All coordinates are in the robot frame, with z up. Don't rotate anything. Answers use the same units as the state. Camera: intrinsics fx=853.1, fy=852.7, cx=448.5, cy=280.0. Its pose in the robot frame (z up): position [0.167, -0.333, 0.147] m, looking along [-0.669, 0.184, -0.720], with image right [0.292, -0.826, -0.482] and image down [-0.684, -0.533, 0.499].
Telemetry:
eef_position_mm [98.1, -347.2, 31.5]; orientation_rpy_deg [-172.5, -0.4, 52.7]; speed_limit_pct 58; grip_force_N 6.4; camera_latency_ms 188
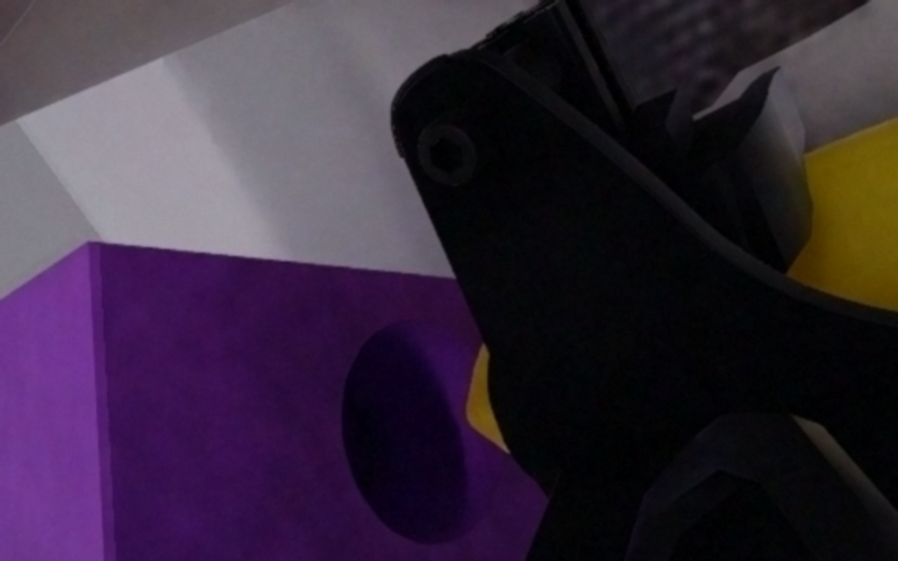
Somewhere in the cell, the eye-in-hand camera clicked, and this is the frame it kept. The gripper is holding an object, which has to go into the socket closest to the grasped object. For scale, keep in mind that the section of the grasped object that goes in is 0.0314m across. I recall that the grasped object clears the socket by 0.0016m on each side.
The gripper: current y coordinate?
-347.2 mm
